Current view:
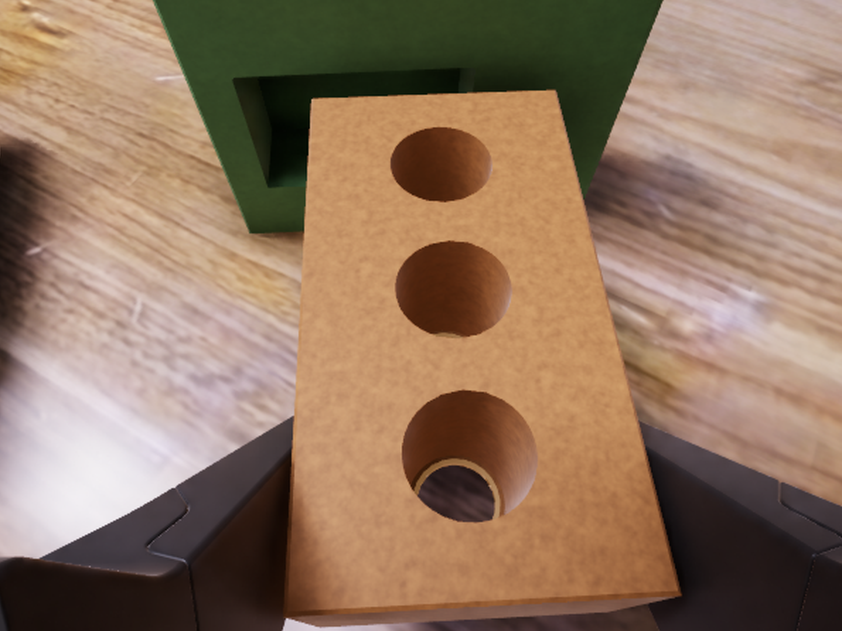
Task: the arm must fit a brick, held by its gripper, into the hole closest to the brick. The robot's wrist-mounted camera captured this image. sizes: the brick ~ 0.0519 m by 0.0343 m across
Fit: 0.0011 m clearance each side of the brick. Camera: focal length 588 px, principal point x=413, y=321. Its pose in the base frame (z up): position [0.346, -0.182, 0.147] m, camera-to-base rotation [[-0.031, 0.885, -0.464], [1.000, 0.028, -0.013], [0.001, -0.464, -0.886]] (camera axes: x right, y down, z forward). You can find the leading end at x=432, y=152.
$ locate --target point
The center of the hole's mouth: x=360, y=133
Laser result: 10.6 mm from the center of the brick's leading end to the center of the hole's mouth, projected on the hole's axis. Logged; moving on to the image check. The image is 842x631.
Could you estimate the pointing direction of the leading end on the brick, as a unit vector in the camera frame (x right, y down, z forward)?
[-0.05, -0.87, 0.49]
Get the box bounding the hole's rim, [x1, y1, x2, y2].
[231, 67, 475, 187]
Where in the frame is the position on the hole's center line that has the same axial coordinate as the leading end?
x=361, y=166
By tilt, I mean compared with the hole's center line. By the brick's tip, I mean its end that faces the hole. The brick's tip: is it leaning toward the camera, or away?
away
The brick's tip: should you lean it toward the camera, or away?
toward
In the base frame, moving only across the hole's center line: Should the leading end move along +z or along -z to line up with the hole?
-z
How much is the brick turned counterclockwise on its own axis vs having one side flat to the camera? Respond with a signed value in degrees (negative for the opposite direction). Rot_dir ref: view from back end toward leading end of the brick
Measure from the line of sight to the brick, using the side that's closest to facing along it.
-5
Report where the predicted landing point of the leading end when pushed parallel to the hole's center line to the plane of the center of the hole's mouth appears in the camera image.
x=429, y=120
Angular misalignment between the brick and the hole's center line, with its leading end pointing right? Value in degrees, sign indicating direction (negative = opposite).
1
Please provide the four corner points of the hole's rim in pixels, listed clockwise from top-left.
x=231, y=77, x=475, y=67, x=463, y=178, x=267, y=187
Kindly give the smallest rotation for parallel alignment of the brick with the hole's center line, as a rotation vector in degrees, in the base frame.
[0, 2, 1]
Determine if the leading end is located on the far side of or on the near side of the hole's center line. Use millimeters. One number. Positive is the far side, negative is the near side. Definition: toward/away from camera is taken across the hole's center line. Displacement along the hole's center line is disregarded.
-3.1
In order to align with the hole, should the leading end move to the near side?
No
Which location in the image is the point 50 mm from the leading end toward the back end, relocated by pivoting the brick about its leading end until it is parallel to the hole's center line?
x=451, y=344
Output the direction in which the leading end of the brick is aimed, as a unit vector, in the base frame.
[-1.00, -0.08, -0.03]
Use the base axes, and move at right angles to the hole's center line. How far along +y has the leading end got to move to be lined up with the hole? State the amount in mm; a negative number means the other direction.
-16.9
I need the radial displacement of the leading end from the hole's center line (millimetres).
17.3 mm
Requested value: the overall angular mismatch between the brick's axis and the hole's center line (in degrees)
2 degrees
